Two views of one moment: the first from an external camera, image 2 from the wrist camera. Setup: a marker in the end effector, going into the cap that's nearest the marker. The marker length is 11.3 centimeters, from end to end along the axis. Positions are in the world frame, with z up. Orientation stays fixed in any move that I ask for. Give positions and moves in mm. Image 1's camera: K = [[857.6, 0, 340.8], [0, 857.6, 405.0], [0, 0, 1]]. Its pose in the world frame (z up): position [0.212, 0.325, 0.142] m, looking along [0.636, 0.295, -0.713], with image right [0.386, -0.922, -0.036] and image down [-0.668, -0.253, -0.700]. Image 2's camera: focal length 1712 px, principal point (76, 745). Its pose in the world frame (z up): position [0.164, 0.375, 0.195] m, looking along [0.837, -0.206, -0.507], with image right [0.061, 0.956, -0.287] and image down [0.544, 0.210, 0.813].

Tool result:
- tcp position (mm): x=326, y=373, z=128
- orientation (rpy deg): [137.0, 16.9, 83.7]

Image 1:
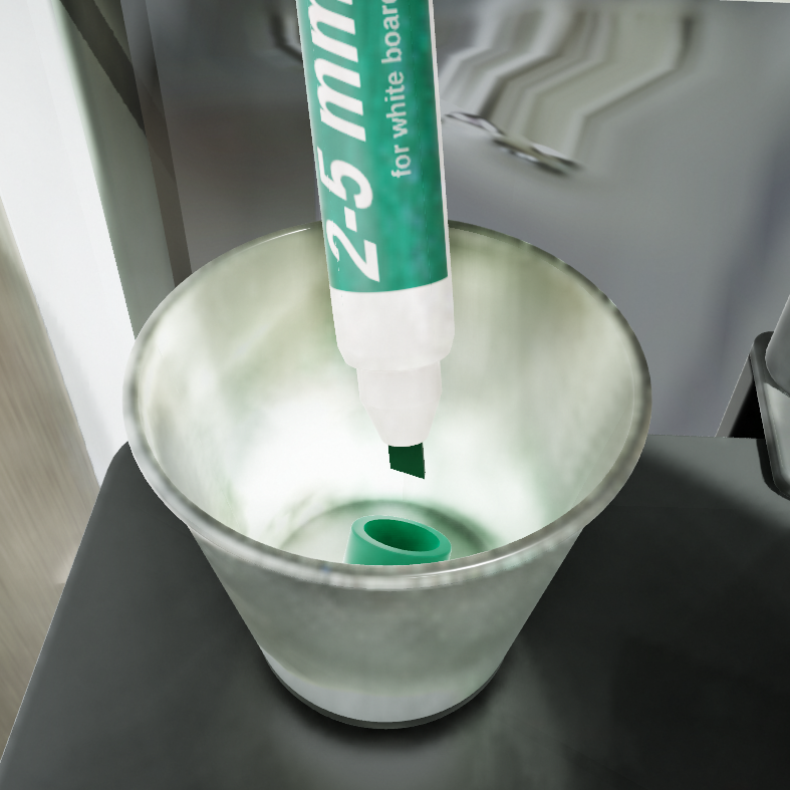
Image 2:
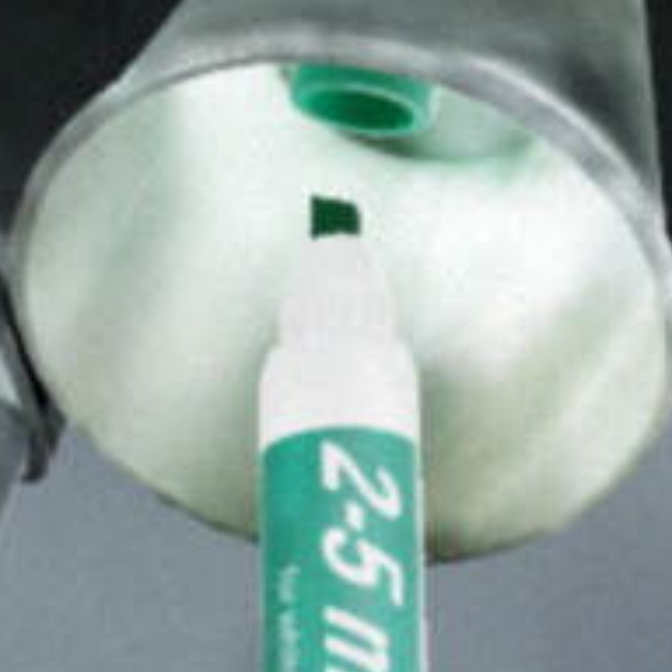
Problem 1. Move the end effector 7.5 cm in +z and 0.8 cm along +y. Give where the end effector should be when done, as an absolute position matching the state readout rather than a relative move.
x=326, y=381, z=203

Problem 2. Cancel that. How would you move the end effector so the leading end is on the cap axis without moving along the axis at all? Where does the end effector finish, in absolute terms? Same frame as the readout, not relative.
x=330, y=374, z=125
